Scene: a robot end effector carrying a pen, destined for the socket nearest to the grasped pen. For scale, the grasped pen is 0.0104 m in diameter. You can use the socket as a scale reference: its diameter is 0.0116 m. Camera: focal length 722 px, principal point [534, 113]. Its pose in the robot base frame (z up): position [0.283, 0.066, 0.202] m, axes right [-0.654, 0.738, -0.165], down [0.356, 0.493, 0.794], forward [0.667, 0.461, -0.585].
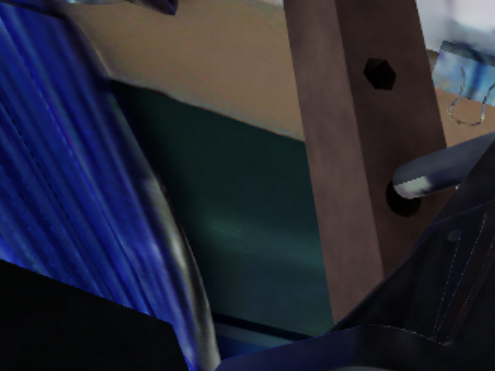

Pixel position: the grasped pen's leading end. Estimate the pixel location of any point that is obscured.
[405, 182]
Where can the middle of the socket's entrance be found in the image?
[403, 196]
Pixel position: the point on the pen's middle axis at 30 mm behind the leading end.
[466, 162]
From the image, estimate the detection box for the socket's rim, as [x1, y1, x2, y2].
[385, 176, 421, 217]
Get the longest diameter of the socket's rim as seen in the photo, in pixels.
41 px
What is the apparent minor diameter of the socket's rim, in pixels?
34 px
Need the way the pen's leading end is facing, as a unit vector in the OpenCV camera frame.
[-0.63, 0.24, 0.74]
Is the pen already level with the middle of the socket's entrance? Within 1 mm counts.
Yes
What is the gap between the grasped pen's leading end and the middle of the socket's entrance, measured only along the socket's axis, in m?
0.0007 m
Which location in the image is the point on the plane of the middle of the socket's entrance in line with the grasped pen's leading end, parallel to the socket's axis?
[404, 182]
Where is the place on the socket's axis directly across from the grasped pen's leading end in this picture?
[405, 196]
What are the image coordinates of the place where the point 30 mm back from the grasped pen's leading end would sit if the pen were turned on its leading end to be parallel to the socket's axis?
[470, 147]
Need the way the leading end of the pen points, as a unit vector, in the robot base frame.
[0.99, -0.01, -0.14]
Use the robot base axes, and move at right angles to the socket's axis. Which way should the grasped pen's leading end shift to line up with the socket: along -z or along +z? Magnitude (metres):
+z, 0.0040 m
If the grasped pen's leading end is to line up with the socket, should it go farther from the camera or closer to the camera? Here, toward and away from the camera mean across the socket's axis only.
Closer
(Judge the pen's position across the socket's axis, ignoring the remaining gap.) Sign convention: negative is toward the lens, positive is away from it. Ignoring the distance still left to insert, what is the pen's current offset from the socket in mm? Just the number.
2.4
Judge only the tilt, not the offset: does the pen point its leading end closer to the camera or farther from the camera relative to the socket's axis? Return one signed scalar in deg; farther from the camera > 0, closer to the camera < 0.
+6
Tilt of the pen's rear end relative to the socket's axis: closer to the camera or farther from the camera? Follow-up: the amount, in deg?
Closer, 6 degrees
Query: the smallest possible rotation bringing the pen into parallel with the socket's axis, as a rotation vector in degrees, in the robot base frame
[0, -8, 1]
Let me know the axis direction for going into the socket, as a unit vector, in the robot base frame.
[1.00, 0.00, 0.00]
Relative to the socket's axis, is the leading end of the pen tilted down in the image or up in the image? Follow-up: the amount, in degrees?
Up, 6 degrees
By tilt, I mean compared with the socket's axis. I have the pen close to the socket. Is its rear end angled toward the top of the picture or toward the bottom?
Bottom
